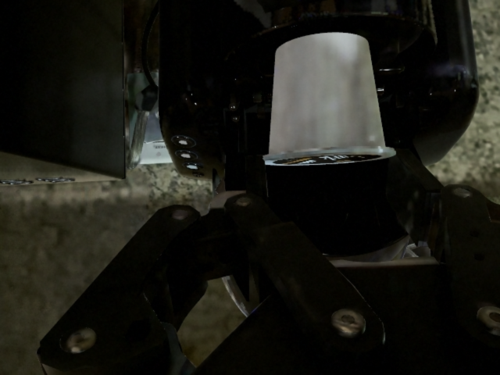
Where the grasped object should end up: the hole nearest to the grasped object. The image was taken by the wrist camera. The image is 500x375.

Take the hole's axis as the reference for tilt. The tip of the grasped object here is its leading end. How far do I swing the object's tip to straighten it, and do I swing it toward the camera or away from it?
3°, away from the camera

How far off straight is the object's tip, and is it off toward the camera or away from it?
3°, toward the camera

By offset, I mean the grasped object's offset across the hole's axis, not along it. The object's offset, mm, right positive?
-1.8 mm

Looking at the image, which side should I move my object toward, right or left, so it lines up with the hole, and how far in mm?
Right, 1.8 mm

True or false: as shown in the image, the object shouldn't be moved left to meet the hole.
True

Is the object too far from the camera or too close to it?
Too close to the camera, by 29.5 mm.

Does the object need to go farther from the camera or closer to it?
Farther from the camera, by 29.5 mm.

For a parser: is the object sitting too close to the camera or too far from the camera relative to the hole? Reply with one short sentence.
It is too close to the camera.
